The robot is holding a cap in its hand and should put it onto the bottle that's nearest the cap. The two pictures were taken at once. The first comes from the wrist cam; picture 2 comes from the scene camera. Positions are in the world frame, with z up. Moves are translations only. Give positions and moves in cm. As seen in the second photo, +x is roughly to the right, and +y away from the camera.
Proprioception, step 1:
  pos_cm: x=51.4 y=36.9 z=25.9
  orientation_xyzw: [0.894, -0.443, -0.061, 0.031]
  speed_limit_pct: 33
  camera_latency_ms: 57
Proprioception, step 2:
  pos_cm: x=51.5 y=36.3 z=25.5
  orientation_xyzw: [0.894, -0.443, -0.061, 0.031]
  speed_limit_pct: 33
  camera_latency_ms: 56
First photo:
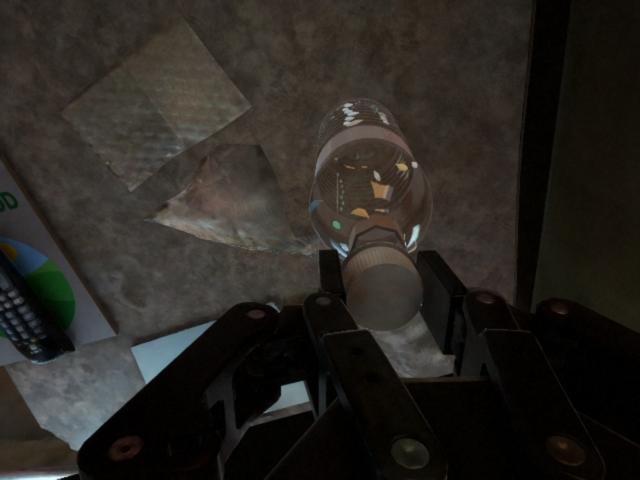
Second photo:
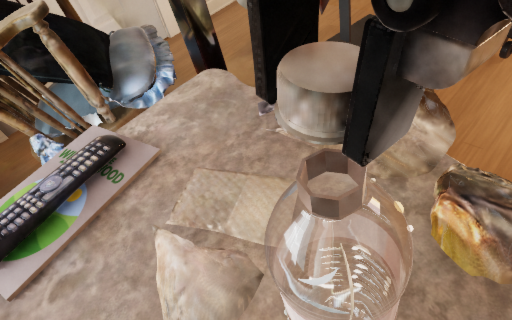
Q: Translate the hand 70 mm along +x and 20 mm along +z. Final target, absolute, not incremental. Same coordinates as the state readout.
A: x=58.5 y=36.3 z=27.5

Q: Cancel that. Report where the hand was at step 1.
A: x=51.4 y=36.9 z=25.9

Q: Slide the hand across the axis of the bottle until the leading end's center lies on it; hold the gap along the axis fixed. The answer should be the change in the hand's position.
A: x=0.0 y=-0.3 z=0.0
